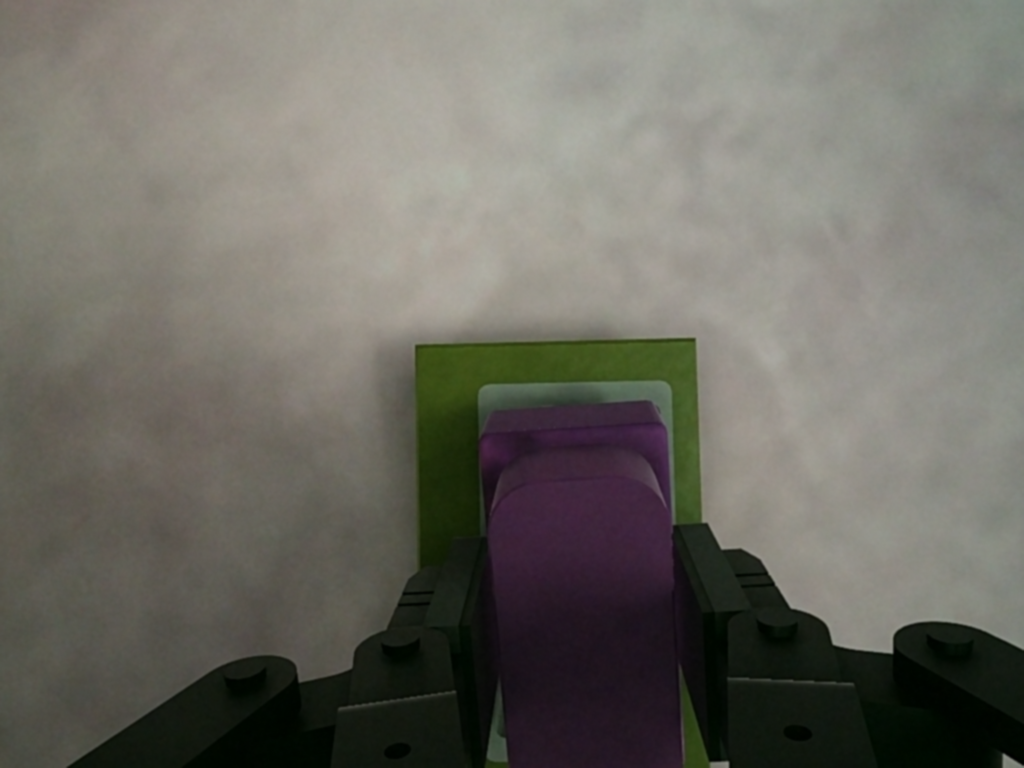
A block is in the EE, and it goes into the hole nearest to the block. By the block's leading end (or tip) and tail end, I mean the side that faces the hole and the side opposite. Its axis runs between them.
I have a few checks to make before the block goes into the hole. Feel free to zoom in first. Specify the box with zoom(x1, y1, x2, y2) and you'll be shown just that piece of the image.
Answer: zoom(320, 198, 890, 768)
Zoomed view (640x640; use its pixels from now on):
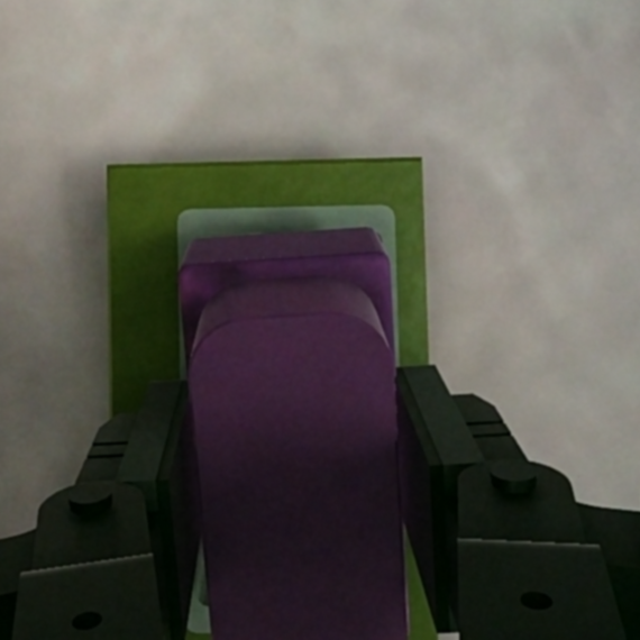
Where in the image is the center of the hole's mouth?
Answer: x=290, y=416
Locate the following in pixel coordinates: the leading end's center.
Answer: x=294, y=413
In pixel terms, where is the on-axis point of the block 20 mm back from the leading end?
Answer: x=297, y=466
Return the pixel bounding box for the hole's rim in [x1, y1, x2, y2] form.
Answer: [190, 230, 393, 606]
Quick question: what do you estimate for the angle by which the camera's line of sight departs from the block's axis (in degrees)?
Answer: 23
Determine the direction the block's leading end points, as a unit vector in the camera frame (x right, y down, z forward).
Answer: [0.06, -0.19, 0.98]
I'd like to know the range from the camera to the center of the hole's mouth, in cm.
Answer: 18.1 cm
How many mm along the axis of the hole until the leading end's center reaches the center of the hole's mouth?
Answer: Hard to tell from nearly end-on: about 7 to 26 mm. A look from the side would settle it.
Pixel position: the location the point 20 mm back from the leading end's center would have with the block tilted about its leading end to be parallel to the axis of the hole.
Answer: x=298, y=432
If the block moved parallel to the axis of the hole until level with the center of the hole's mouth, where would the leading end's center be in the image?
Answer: x=292, y=404
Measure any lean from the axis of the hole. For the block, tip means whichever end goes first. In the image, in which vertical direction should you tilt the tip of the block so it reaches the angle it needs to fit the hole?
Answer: Down
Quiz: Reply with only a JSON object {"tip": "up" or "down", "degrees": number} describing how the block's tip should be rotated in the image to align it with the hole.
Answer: {"tip": "down", "degrees": 15}
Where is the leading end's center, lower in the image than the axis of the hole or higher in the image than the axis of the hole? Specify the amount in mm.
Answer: 2.2 mm higher
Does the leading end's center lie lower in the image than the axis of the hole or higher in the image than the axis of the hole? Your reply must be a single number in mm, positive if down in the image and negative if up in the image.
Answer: -2.2
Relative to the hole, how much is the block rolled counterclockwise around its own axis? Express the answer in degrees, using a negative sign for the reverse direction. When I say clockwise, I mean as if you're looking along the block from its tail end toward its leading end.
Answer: +3
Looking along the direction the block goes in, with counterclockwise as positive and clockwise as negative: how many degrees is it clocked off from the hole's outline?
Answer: 3°
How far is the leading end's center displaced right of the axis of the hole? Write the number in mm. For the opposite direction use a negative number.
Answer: +0.4
